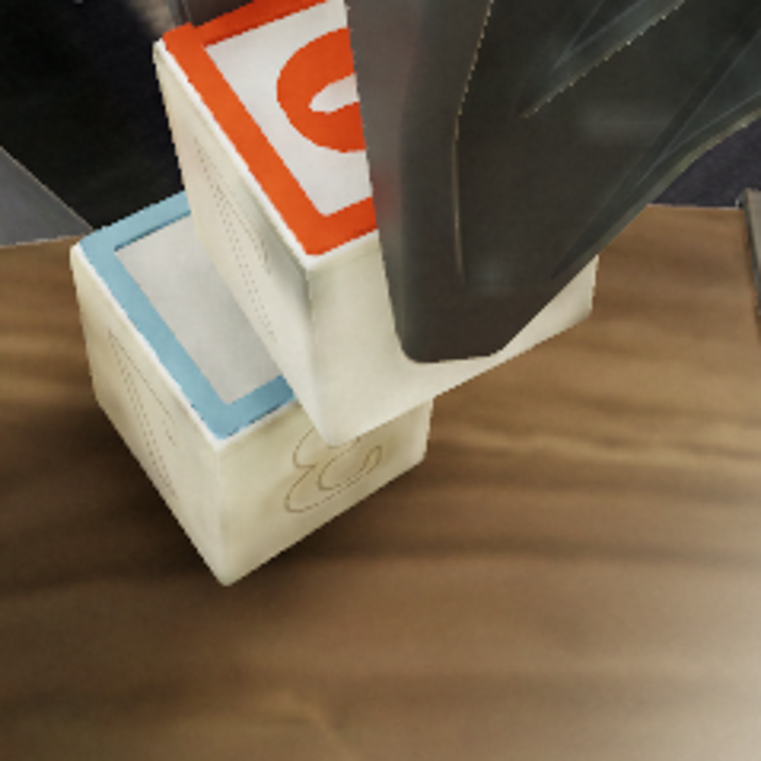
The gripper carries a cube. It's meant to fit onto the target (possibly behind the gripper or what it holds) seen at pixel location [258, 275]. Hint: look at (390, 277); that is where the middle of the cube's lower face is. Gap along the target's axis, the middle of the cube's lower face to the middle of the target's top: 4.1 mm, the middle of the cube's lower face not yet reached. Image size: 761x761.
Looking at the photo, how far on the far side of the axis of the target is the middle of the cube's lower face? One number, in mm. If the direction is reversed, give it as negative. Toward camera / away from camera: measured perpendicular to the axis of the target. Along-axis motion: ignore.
-1
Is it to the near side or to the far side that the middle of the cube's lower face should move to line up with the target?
Far side
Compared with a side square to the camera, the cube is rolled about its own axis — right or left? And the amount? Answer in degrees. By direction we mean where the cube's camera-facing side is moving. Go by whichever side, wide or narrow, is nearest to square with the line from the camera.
Right, 31°
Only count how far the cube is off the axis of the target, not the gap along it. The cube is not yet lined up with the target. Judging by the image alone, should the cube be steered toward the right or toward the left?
Toward the left
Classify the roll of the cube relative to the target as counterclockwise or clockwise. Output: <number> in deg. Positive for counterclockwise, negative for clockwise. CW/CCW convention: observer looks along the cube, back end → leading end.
-6
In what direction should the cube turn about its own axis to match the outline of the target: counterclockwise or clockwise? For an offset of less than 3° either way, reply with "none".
Counterclockwise
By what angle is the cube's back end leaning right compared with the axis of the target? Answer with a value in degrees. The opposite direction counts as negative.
-6
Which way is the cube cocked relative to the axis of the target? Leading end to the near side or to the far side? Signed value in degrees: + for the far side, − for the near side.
2
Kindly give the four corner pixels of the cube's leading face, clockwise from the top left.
(192, 237), (440, 130), (595, 318), (330, 455)
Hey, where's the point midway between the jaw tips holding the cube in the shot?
(352, 246)
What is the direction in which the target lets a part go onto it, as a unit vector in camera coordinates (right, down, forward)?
[-0.15, 0.65, 0.74]
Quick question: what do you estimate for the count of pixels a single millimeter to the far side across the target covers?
7.6
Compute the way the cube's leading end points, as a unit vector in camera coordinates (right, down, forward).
[-0.04, 0.64, 0.77]
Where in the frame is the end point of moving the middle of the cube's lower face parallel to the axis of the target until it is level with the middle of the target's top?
(386, 301)
